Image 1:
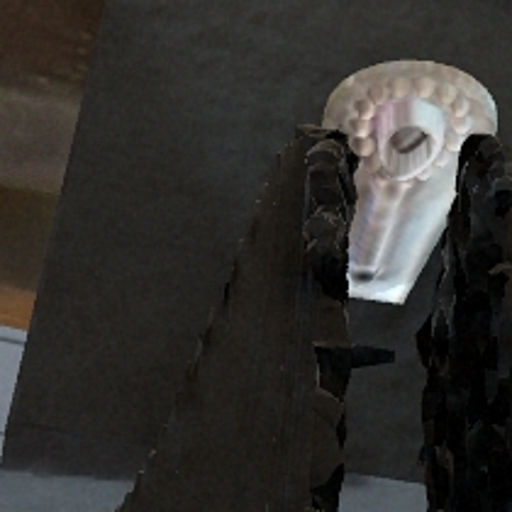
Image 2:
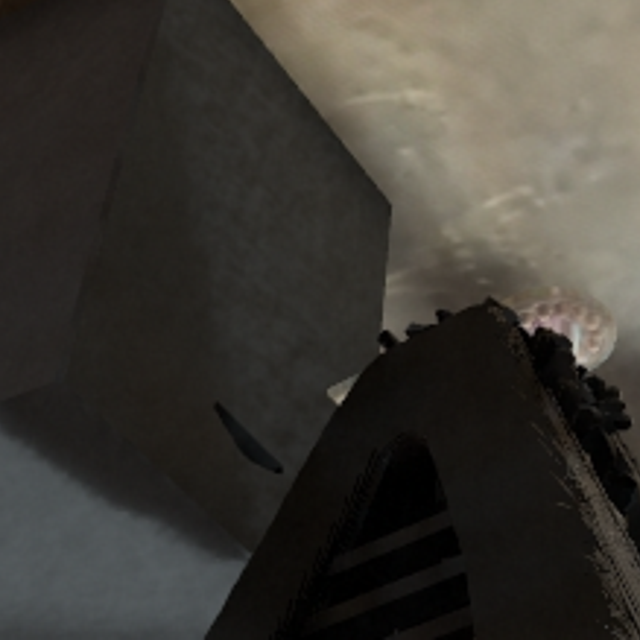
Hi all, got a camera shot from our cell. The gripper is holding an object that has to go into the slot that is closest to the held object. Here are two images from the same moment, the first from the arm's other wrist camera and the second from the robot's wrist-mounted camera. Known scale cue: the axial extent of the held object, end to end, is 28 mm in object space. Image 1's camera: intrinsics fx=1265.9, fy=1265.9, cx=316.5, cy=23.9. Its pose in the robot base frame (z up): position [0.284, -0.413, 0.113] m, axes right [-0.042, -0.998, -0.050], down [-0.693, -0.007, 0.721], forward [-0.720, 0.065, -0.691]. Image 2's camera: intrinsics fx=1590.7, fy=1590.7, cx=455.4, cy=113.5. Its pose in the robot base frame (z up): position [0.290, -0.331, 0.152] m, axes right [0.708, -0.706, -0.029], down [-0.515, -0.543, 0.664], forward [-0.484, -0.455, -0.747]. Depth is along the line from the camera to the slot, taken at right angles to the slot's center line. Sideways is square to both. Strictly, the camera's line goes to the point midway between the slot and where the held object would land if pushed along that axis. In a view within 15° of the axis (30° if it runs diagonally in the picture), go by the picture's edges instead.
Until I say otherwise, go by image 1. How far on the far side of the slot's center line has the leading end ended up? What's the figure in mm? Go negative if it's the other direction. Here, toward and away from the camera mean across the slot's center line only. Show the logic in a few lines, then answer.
Image 1: leading end at (352, 293), slot at (329, 354)
Image 2: leading end at (353, 415), slot at (248, 445)
Let g be the gap along the axis, d the offset away from image 1's camera, and s the offset to the right in image 1
s ≈ -0.7 mm
In image 1 it looks 5.1 mm out along the axis: 0.53 g + 0.85 d = 5.1
In image 2 it looks 10.4 mm out along the axis: 0.86 g + 0.46 d + 0.22 s = 10.4
Solving: g = 13.6 mm, d = -2.5 mm
Answer: -2.5
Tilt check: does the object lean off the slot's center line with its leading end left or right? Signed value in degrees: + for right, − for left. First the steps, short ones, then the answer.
Leading end at (352, 293)
20 mm back along its center line: (404, 143)
If it were straight, that would be at (425, 147)
The difference has a component of 21.5 px left
At about 14.28 px/mm, that's 21.5 / 14.28 = 1.5 mm
Its rear end leans asin(1.5 / 20) = 4° that way, so its leading end points right
Answer: +4
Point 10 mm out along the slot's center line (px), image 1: (358, 298)
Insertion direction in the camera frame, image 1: [-0.24, 0.66, 0.71]
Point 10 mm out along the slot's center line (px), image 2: (333, 417)
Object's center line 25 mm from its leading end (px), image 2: (578, 325)
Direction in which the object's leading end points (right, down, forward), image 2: [-0.84, 0.40, 0.38]
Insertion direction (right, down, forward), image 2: [-0.88, 0.34, 0.34]
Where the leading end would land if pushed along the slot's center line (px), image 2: (237, 452)
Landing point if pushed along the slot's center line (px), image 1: (313, 370)
